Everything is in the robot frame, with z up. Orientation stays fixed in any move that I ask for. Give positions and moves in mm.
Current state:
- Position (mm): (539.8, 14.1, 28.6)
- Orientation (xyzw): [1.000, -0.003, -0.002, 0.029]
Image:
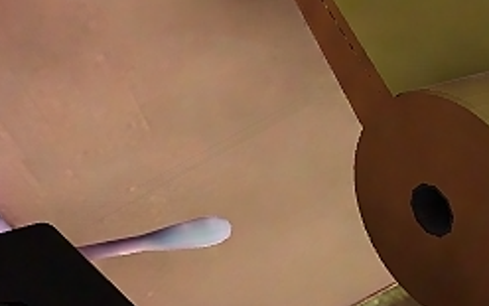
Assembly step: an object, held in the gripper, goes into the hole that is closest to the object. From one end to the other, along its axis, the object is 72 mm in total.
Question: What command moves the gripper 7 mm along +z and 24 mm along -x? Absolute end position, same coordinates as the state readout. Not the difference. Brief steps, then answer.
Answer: Now at (539.8, 14.1, 28.6)
Move by (-24.0, 0.0, 7.0)
x: 539.8 - 24.0 = 515.8
y: 14.1 + 0.0 = 14.1
z: 28.6 + 7.0 = 35.6
Answer: (515.8, 14.1, 35.6)

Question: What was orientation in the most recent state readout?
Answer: [1.000, -0.003, -0.002, 0.029]
